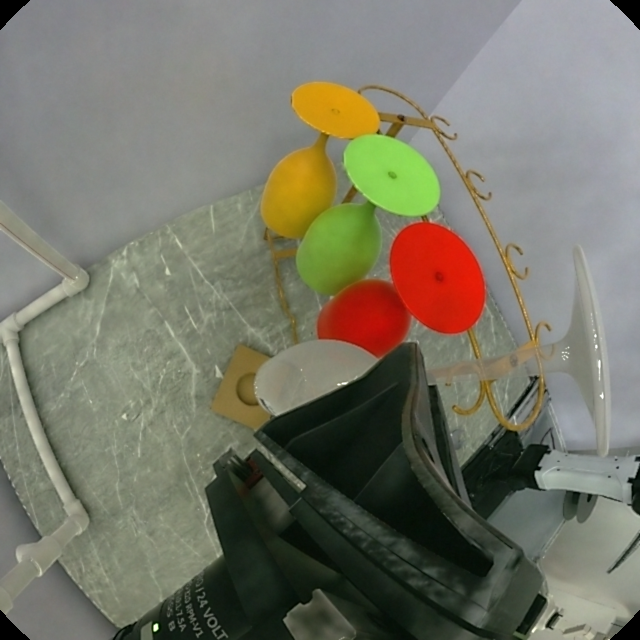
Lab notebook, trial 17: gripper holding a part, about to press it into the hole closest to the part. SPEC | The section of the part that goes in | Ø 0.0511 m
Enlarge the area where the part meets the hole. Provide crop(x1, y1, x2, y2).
crop(160, 210, 540, 590)
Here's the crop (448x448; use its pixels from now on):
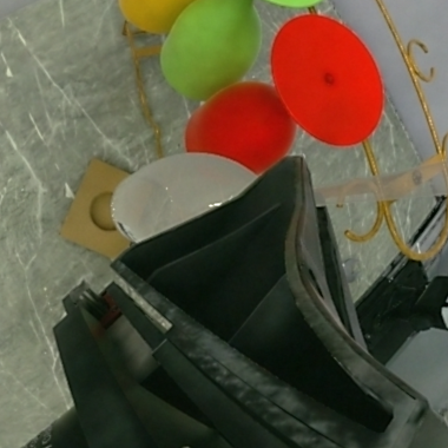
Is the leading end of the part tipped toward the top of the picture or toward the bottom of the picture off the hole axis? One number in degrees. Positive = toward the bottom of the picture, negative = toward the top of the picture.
1
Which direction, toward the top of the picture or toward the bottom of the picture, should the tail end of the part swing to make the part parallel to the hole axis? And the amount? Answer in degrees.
1° down
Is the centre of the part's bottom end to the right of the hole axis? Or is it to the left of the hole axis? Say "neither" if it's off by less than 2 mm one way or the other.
Right
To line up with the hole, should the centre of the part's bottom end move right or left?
Left
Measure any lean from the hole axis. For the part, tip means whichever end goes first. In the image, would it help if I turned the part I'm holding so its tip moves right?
Yes
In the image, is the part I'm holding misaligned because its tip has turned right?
No
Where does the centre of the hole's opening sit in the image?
(109, 211)
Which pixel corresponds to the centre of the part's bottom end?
(143, 207)
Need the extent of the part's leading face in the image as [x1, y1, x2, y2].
[110, 173, 173, 243]
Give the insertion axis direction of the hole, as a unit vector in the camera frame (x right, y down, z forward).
[-0.26, 0.23, 0.94]
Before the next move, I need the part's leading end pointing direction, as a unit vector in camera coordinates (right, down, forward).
[-0.56, 0.22, 0.80]
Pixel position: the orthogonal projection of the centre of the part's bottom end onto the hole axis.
(122, 210)
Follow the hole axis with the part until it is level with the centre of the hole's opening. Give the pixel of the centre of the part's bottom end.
(120, 210)
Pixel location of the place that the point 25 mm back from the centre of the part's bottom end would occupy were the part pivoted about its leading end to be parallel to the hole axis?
(148, 207)
